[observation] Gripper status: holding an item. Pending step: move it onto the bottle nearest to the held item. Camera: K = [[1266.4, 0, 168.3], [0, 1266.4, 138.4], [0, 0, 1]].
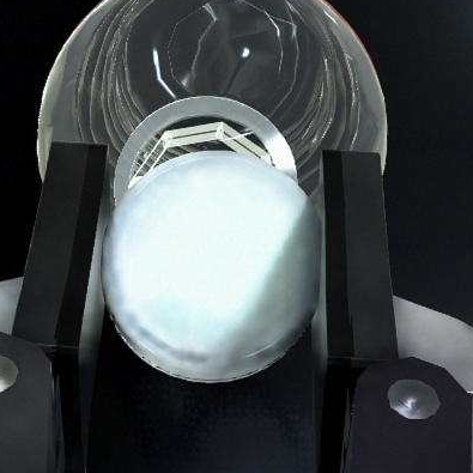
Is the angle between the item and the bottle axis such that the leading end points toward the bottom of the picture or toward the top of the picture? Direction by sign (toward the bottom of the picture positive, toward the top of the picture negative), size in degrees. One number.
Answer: 26
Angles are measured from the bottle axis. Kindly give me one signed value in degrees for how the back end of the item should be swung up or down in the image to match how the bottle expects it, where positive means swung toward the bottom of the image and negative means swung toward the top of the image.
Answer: +26°
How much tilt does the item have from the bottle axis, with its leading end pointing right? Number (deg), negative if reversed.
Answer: -2
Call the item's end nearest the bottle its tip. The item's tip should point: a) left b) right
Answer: b
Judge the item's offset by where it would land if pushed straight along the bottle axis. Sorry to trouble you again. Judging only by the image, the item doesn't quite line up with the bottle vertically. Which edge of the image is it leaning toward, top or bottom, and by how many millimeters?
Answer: Bottom, 3 mm
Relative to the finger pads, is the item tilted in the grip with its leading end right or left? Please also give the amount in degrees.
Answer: 1° right
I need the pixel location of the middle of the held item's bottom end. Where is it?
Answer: (212, 272)
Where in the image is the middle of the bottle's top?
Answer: (204, 204)
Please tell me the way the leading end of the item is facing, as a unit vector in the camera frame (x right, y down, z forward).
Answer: [0.03, 0.28, 0.96]
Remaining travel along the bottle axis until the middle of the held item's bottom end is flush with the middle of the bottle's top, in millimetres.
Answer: Unclear from nearly end-on: probably 21 to 40 mm. A look from the side would settle it.
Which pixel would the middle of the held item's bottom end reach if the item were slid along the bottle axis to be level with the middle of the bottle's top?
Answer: (218, 223)
